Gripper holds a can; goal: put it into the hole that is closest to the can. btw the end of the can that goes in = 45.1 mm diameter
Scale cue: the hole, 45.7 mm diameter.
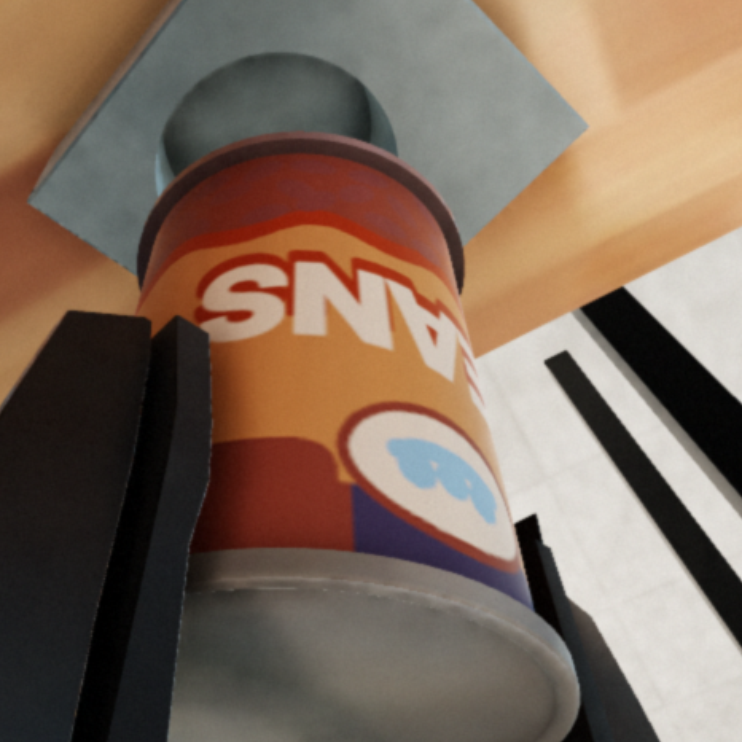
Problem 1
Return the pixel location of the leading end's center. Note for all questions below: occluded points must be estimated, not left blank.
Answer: [299, 276]

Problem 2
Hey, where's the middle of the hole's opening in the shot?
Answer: [278, 176]

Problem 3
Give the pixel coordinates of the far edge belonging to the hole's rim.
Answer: [302, 280]

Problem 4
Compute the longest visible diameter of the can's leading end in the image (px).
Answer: 323 px

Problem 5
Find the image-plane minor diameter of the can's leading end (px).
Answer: 253 px

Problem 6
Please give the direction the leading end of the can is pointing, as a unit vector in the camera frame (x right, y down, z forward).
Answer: [0.03, -0.63, 0.77]

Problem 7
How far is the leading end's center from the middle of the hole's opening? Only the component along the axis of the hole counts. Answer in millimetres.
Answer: 40.2 mm

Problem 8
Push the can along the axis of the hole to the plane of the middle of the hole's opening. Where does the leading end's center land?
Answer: [276, 175]

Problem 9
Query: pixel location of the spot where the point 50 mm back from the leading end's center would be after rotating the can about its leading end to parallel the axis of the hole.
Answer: [366, 563]

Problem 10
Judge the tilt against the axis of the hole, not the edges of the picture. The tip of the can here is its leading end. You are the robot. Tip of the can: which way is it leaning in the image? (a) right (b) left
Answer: a

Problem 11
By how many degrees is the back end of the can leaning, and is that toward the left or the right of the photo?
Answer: 9°, toward the left.

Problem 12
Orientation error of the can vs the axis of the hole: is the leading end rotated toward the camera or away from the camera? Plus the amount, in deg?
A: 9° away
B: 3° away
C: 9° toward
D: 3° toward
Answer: C

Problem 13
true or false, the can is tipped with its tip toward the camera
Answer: true

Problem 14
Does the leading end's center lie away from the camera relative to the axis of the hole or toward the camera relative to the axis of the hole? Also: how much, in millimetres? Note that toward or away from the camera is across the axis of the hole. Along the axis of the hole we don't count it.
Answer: toward, 0.4 mm

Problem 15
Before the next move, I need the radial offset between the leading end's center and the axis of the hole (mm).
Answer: 0.5 mm
